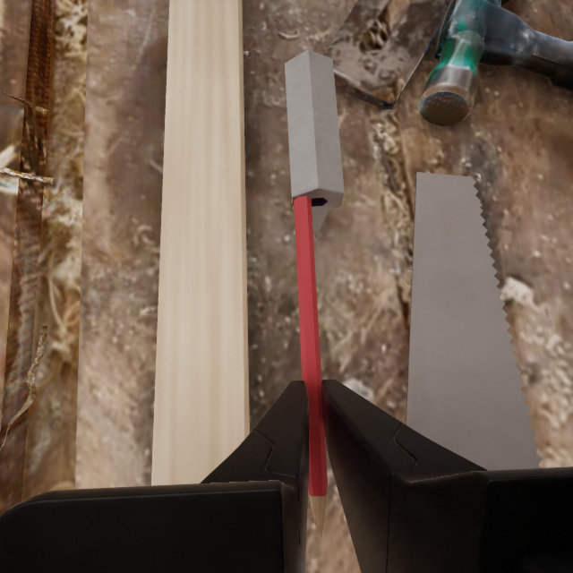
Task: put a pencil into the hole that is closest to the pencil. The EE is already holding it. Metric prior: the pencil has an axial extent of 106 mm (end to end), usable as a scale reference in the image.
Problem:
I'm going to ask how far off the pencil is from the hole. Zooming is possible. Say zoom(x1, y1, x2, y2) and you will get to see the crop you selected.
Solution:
zoom(240, 160, 370, 290)
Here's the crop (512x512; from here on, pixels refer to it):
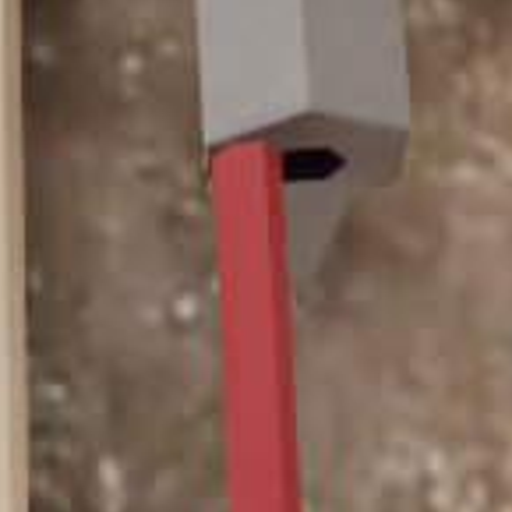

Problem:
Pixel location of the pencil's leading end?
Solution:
[246, 157]

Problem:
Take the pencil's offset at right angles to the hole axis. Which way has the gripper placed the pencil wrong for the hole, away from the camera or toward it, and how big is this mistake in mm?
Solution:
Toward the camera, 7.9 mm.

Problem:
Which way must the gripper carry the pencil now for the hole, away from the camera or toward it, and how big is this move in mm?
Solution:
Away from the camera, 7.9 mm.

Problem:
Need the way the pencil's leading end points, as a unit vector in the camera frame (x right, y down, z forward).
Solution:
[-0.04, -0.97, 0.23]

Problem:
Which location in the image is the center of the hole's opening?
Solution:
[306, 165]

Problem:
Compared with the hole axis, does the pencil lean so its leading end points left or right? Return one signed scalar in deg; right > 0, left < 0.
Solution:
+0.4

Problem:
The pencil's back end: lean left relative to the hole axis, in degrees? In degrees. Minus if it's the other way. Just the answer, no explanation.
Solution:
+0.4

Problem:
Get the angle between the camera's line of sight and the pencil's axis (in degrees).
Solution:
63.2°

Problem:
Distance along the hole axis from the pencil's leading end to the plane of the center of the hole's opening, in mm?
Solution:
2.5 mm

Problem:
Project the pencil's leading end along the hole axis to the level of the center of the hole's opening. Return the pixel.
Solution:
[245, 130]
